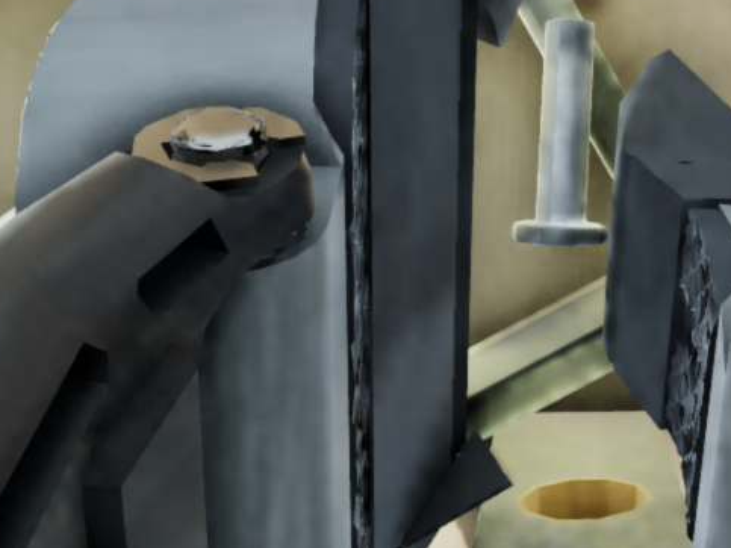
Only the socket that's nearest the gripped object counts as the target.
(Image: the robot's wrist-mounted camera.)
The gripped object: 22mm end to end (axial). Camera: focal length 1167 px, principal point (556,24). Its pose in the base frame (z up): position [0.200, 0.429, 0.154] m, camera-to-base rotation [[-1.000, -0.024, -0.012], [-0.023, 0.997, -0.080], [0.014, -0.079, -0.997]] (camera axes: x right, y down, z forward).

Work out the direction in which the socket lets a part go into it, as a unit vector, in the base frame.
[-0.04, 1.00, 0.00]

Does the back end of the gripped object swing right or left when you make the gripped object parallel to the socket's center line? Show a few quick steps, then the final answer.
Leading end at (559,241)
20 mm back along its center line: (569,43)
If it were straight, that would be at (556,43)
The difference has a component of 12.7 px right
At about 9.79 px/mm, that's 12.7 / 9.79 = 1.3 mm
Its back end leans asin(1.3 / 20) = 4° that way, so its leading end points left
=> left

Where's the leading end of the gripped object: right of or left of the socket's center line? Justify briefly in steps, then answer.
Leading end at (559,241), socket at (583,498)
Gap along the axis ≈ 25.4 mm
Pushed straight in, it lands at (563,501)
Its miss has a component of 20.6 px left
Scale that way ≈ 10.06 px/mm
Offset = 20.6 / 10.06 = 2.0 mm
=> left

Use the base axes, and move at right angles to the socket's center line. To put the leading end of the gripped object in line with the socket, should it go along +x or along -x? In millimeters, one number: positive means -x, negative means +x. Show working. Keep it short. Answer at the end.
Move right ≈ 2.0 mm, along [-1.00, -0.04, 0.02]
Move farther from the camera ≈ 0.7 mm, along [-0.02, 0.00, -1.00]
x: 2.0 × -1.0 + 0.7 × -0.02 = -2.0 mm
=> 2.0

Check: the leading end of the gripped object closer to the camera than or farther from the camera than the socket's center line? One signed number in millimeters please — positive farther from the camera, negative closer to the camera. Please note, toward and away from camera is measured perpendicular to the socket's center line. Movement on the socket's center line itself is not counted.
-0.7

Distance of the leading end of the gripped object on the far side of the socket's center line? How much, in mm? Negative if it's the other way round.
-0.7
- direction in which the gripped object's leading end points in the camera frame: [-0.05, 1.00, -0.07]
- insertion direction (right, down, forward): [0.01, 1.00, -0.08]
